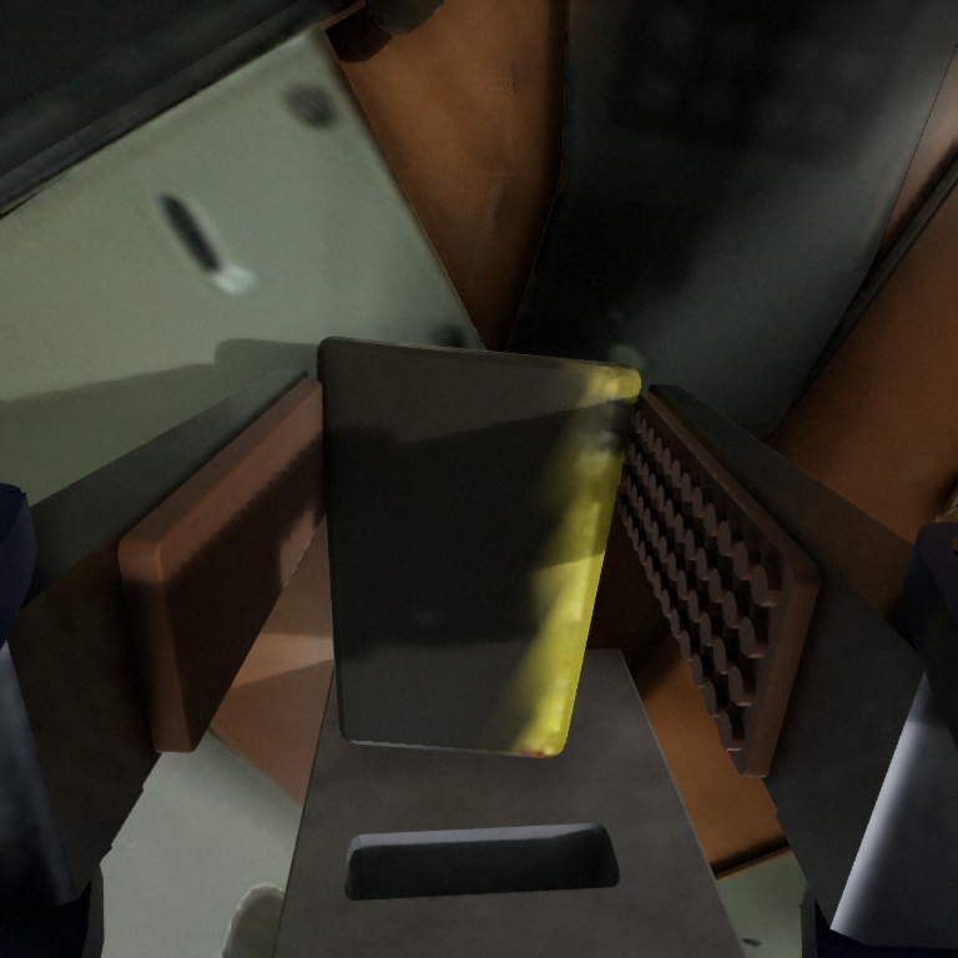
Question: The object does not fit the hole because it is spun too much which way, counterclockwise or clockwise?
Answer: clockwise
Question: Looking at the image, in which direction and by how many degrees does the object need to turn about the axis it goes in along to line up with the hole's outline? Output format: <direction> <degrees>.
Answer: counterclockwise 4
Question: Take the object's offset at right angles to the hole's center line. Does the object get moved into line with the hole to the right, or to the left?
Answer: right
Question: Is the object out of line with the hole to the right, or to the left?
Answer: left
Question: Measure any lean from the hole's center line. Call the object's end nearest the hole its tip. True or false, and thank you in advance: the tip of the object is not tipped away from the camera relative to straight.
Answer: True
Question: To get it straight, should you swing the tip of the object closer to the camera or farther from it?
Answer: farther
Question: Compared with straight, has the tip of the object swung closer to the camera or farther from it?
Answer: closer
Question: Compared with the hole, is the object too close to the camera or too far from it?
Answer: Too far
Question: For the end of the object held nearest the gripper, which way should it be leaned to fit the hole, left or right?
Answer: left
